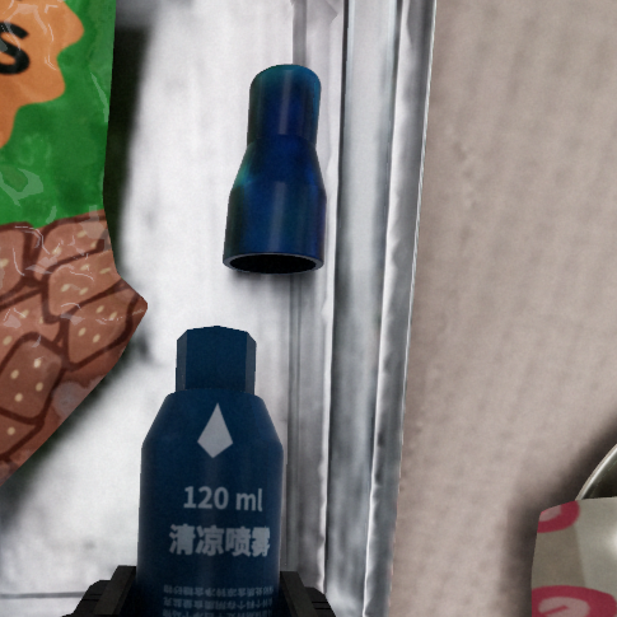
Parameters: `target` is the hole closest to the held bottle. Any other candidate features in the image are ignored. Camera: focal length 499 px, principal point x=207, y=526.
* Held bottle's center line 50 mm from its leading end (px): x=210, y=509
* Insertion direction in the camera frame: [0.04, -0.96, -0.29]
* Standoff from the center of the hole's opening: 21.6 mm
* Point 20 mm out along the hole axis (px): x=267, y=338
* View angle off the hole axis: 79°
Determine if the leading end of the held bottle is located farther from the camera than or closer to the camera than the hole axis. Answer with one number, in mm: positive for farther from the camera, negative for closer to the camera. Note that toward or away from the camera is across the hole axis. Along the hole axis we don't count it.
-3.9
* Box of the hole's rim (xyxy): [230, 254, 316, 273]
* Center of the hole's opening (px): x=272, y=264
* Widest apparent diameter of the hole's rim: 86 px
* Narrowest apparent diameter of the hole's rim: 19 px
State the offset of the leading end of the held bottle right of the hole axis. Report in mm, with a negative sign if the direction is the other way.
-15.0
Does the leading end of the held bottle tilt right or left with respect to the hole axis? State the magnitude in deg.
Left, 1°
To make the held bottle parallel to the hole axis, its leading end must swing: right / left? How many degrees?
Right, 1°
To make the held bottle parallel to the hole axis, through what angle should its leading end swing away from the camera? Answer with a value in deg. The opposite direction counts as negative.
-16
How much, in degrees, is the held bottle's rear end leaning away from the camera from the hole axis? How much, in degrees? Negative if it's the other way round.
-16
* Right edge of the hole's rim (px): x=315, y=266
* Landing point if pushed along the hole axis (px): x=220, y=260
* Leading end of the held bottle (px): x=216, y=341
